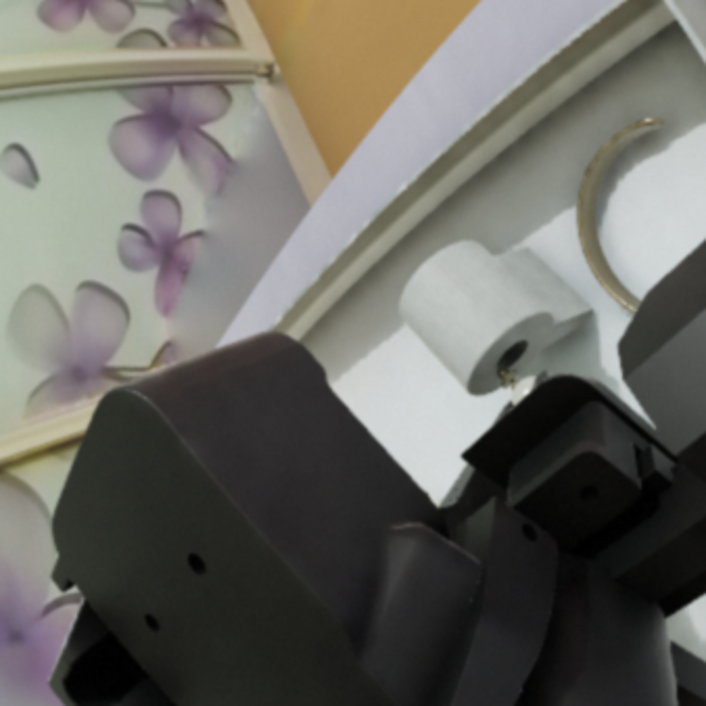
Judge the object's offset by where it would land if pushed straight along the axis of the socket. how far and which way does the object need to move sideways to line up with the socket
6.0 mm right
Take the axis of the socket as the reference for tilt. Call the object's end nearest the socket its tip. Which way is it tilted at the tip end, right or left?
left
